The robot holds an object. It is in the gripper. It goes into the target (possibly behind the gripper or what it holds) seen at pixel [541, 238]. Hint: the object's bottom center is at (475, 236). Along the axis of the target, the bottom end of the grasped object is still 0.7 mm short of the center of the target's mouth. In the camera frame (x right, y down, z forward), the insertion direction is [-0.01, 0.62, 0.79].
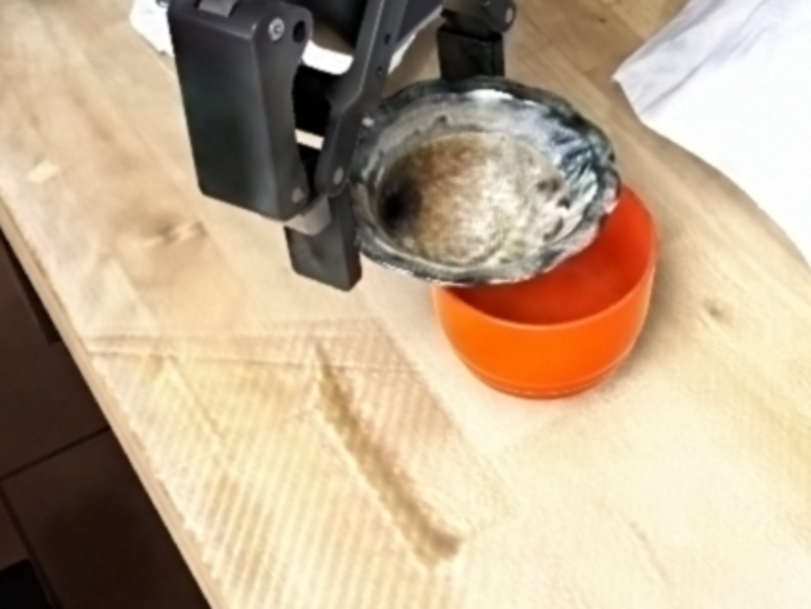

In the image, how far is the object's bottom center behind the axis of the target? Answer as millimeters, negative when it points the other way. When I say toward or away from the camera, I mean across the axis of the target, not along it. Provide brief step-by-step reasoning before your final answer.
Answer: Bottom at (475, 236), target at (541, 238)
Gap along the axis ≈ 0.7 mm
Pushed straight in, it lands at (475, 238)
Its miss has a component of 2.0 px away from the viewer
Scale that way ≈ 2.28 px/mm
Offset = 2.0 / 2.28 = 0.9 mm
=> 0.9
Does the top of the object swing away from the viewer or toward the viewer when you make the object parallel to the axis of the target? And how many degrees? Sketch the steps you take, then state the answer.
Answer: Bottom at (475, 236)
20 mm back along its center line: (474, 192)
If it were straight, that would be at (473, 192)
The difference has a component of 0.4 px away from the viewer
At about 2.3 px/mm, that's 0.4 / 2.3 = 0.2 mm
Its top leans asin(0.2 / 20) = 1° that way, so its bottom points toward the viewer
=> 1° toward
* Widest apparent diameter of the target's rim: 219 px
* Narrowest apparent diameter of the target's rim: 161 px
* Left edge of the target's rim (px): (430, 241)
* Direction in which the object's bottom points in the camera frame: [-0.03, 0.63, 0.78]
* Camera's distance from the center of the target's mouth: 44.7 cm
